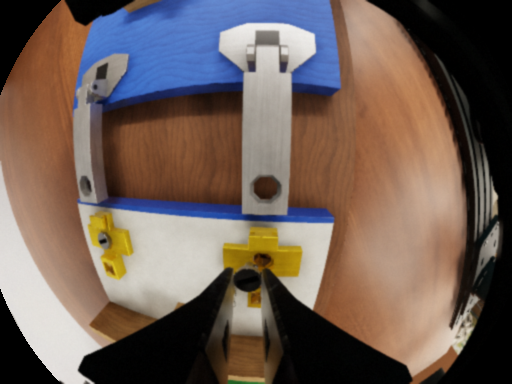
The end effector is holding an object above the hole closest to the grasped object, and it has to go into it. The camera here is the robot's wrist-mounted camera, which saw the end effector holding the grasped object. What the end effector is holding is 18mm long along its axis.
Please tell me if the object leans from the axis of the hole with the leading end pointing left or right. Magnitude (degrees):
Left, 0.7 deg

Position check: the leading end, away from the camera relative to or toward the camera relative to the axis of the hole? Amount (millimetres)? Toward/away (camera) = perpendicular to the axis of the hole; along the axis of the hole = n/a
Toward, 0.6 mm

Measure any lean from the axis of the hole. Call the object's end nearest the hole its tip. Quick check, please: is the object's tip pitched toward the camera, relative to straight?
No
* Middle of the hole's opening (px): [261, 263]
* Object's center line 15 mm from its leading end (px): [247, 277]
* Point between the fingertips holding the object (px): [247, 276]
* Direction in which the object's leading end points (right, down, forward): [0.03, -0.08, 1.00]
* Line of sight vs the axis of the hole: 34.7 deg
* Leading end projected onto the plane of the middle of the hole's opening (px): [250, 262]
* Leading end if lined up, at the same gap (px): [261, 267]
